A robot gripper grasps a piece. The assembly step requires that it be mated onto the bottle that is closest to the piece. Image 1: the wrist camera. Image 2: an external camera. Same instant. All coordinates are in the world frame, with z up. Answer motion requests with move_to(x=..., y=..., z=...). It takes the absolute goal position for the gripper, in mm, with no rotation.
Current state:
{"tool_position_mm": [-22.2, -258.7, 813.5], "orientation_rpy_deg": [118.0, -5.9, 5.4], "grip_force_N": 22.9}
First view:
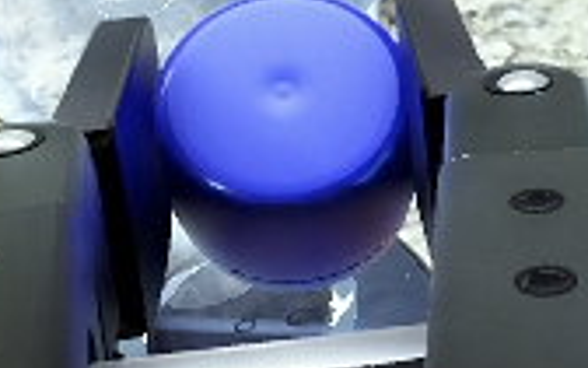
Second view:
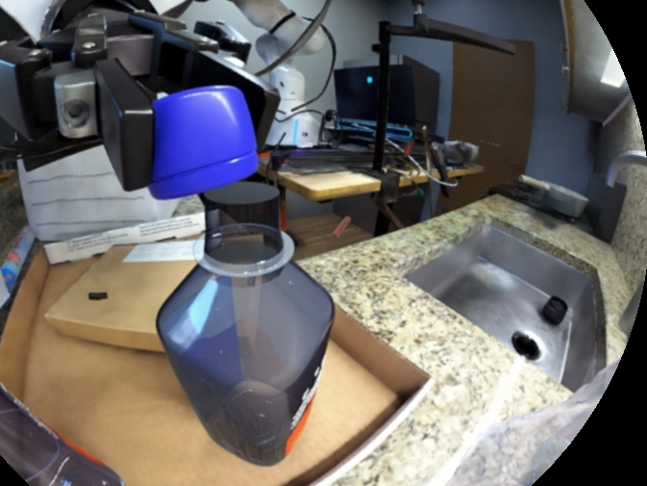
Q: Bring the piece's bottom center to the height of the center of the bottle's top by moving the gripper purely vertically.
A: move_to(x=-22.2, y=-258.7, z=808.2)
